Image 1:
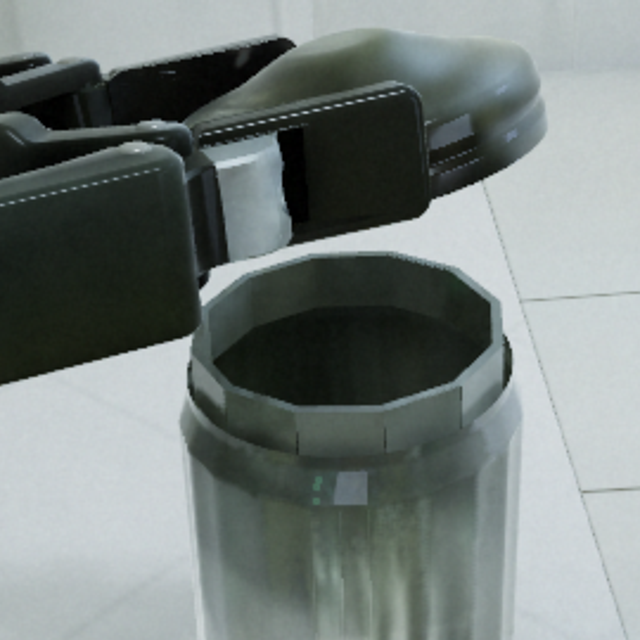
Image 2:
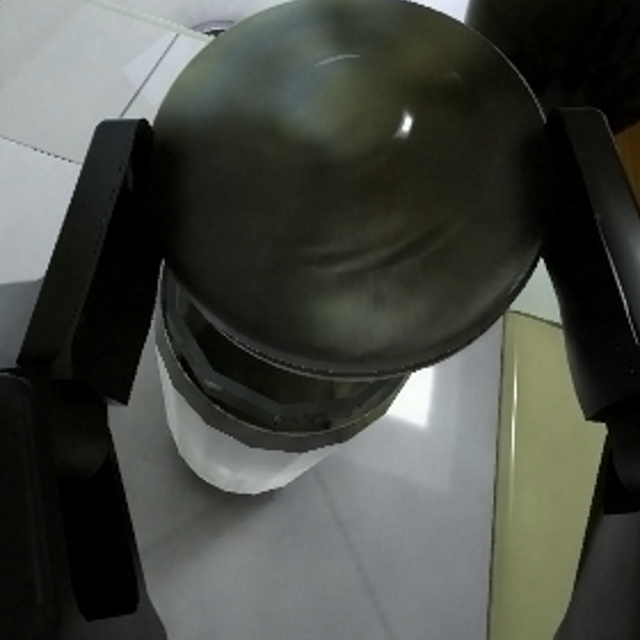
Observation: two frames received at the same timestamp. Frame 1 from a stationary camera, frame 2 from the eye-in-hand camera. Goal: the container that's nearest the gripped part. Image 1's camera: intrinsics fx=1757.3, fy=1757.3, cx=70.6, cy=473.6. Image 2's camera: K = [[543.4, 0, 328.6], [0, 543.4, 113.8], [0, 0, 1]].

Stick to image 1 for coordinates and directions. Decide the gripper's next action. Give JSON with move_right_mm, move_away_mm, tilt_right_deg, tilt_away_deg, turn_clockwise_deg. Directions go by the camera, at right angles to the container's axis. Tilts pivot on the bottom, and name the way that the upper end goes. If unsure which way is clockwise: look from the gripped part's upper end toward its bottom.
{"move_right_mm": -3.3, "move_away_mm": 1.3, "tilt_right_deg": 10, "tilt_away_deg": -11, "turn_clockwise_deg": 0}
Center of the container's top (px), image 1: (345,324)
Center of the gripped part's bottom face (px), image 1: (359,164)
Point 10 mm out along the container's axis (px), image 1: (344,280)
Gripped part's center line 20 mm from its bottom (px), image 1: (336,58)
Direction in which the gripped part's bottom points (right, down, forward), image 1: [0.27, 0.88, 0.39]
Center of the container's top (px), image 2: (304,265)
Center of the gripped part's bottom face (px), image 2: (347,174)
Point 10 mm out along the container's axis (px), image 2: (312,246)
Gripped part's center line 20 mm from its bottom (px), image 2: (345,115)
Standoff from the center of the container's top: 35 mm
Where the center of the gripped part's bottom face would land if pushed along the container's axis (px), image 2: (314,255)
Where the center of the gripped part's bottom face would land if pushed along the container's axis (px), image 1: (362,327)
